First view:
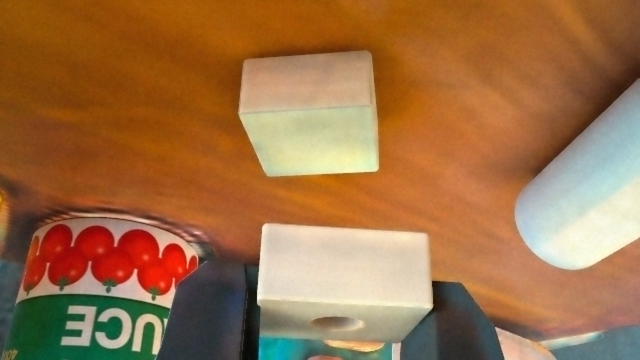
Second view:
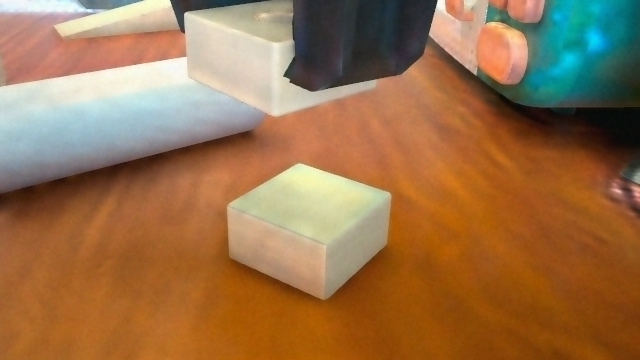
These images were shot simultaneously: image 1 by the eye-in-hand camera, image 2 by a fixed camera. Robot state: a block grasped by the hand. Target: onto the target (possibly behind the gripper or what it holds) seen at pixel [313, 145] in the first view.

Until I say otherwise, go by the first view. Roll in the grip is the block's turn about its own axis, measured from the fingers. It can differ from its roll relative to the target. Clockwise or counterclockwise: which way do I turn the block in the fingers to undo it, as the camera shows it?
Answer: clockwise
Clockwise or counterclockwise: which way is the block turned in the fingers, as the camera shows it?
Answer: counterclockwise
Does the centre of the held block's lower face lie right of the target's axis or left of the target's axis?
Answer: right
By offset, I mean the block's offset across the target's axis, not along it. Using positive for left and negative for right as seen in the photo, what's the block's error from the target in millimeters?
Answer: -5.8 mm
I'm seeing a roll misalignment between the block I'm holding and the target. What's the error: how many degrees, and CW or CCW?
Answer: 12° CW
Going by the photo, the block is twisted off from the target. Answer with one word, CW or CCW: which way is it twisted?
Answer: CW
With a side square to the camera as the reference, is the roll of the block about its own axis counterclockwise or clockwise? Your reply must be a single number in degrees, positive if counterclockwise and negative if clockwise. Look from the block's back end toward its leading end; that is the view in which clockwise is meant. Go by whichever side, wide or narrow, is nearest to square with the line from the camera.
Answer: -6
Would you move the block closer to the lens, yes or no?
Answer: No
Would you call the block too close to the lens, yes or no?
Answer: Yes
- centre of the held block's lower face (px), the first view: [338, 254]
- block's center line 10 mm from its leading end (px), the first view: [337, 301]
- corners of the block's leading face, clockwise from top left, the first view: [262, 221], [430, 231], [398, 280], [262, 272]
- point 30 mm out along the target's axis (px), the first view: [310, 267]
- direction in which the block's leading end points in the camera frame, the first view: [0.03, -0.89, 0.46]
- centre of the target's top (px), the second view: [311, 198]
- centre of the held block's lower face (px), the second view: [281, 83]
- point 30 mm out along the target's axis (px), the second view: [314, 79]
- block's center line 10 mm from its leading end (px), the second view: [281, 38]
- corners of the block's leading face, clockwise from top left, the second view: [185, 77], [286, 56], [378, 88], [274, 119]
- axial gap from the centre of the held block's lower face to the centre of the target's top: 28.7 mm
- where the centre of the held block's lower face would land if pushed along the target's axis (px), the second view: [281, 196]
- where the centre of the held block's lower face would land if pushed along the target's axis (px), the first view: [338, 135]
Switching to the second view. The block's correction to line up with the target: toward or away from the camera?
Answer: Toward
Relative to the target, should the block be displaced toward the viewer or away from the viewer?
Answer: Toward the viewer
